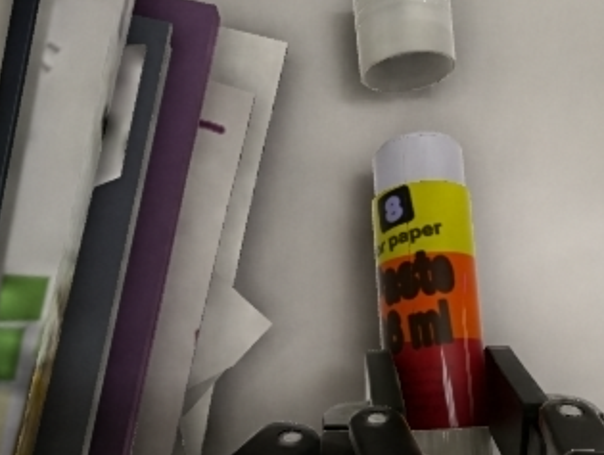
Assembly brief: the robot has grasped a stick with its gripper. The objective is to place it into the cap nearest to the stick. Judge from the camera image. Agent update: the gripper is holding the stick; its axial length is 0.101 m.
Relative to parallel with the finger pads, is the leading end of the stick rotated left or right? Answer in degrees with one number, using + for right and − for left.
-1
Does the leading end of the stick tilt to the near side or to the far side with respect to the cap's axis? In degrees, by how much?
8° to the far side
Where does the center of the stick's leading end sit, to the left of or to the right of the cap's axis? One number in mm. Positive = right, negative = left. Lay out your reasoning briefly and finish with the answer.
Leading end at (416, 149), cap at (407, 72)
Gap along the axis ≈ 23.9 mm
Pushed straight in, it lands at (408, 70)
Its miss has a component of 1.3 px right
Scale that way ≈ 3.33 px/mm
Offset = 1.3 / 3.33 = 0.4 mm
Final answer: 0.4
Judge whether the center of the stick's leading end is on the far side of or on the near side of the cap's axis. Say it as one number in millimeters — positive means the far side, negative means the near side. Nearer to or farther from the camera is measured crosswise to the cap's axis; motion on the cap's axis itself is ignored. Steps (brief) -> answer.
Leading end at (416, 149), cap at (407, 72)
Gap along the axis ≈ 23.9 mm
Pushed straight in, it lands at (408, 70)
Its miss has a component of 2.2 px to the near side
Scale that way ≈ 1.39 px/mm
Offset = 2.2 / 1.39 = 1.6 mm
Final answer: -1.6
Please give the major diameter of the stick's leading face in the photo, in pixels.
81
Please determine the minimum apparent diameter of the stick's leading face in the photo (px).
35
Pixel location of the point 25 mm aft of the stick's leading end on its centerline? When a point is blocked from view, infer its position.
(422, 228)
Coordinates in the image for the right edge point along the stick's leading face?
(457, 144)
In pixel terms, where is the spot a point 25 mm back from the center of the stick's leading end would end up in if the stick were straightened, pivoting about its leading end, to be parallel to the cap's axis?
(424, 231)
